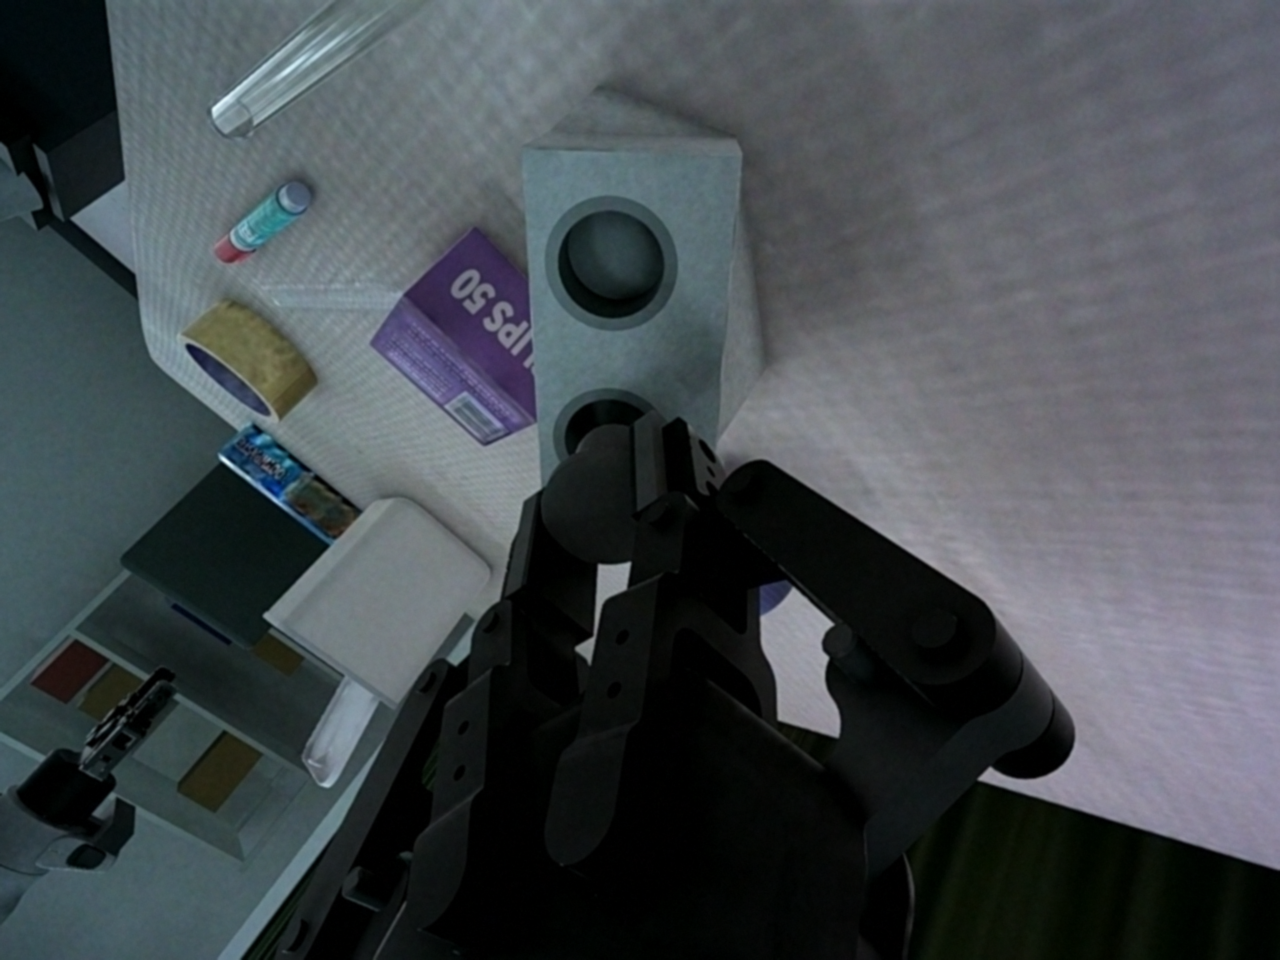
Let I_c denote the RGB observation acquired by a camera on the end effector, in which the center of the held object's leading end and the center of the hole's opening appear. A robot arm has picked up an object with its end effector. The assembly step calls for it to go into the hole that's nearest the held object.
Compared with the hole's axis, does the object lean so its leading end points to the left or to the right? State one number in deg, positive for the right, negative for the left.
0

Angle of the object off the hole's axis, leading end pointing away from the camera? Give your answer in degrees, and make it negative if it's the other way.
0

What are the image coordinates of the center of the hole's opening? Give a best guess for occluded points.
(610, 441)

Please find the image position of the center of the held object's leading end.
(616, 458)

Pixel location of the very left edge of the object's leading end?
(577, 449)

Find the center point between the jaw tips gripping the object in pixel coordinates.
(613, 493)

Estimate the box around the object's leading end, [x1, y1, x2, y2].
[577, 422, 656, 492]

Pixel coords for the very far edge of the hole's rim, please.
(602, 480)

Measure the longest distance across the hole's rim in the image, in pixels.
94

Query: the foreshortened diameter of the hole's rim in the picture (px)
82

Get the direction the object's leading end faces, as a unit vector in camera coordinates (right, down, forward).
[0.07, -0.51, 0.86]

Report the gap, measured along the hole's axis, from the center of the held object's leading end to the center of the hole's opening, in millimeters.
8.1

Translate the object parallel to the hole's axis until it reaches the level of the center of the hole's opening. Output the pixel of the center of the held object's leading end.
(619, 443)

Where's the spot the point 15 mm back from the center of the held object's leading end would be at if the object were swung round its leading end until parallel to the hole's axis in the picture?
(610, 487)

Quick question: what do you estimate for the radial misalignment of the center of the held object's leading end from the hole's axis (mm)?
2.4
